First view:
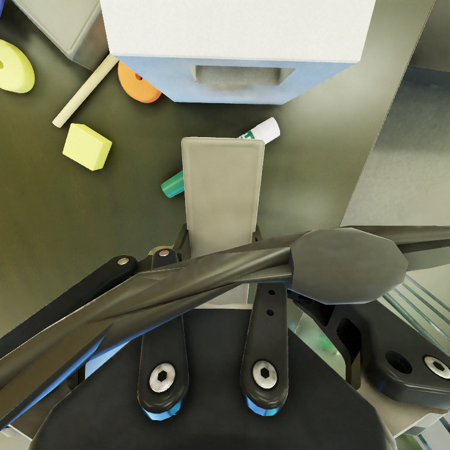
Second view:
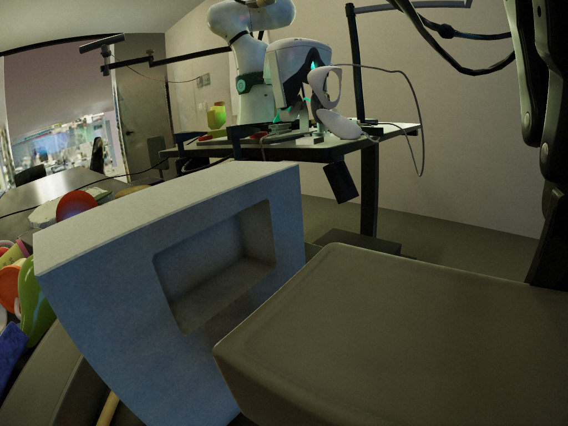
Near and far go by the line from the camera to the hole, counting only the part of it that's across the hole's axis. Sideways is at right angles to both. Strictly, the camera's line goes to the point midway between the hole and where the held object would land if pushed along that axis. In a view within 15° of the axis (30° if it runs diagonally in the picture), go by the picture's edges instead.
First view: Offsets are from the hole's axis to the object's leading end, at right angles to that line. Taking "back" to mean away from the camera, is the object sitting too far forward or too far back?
too far back
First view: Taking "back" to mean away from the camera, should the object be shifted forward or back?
forward
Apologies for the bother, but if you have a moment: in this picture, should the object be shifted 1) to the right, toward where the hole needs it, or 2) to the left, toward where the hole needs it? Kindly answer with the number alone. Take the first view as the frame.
1
